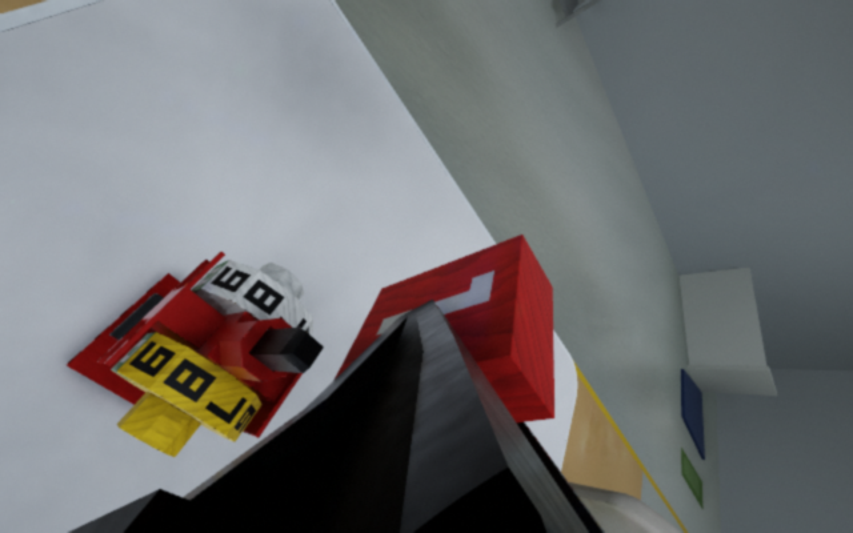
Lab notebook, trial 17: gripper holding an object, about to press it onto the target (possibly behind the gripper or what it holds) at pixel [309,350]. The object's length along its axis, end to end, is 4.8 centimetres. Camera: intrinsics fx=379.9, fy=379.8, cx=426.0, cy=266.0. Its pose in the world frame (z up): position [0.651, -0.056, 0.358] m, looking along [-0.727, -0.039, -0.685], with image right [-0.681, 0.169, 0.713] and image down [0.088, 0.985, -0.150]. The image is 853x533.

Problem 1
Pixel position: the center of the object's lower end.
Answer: (377, 356)
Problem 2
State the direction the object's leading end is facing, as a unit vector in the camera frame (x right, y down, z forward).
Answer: [-0.80, 0.32, 0.50]
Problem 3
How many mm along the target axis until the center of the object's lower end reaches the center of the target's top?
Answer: 37.6 mm
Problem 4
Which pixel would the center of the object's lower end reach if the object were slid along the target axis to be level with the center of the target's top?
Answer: (311, 355)
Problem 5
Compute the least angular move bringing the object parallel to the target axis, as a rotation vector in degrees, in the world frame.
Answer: [-9, 12, 0]
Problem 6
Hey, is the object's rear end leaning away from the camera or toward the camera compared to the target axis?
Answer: Away
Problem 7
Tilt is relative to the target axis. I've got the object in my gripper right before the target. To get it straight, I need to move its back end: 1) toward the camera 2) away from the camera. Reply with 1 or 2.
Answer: 1
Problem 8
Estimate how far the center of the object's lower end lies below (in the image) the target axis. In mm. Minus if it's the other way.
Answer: +1.7
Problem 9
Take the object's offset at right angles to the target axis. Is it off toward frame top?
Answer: No
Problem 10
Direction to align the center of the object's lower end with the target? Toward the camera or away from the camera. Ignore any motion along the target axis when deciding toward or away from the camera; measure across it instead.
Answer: Toward
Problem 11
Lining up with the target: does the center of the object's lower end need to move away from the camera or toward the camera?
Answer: Toward
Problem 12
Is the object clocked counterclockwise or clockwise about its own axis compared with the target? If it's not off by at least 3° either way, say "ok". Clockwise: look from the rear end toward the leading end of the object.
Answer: ok
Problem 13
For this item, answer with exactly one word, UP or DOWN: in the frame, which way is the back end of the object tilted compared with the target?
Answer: UP
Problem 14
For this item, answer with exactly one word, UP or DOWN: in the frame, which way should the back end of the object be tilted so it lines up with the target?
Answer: DOWN
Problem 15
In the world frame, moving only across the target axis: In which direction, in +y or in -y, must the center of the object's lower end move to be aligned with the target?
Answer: -y
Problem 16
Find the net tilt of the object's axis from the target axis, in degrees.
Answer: 15
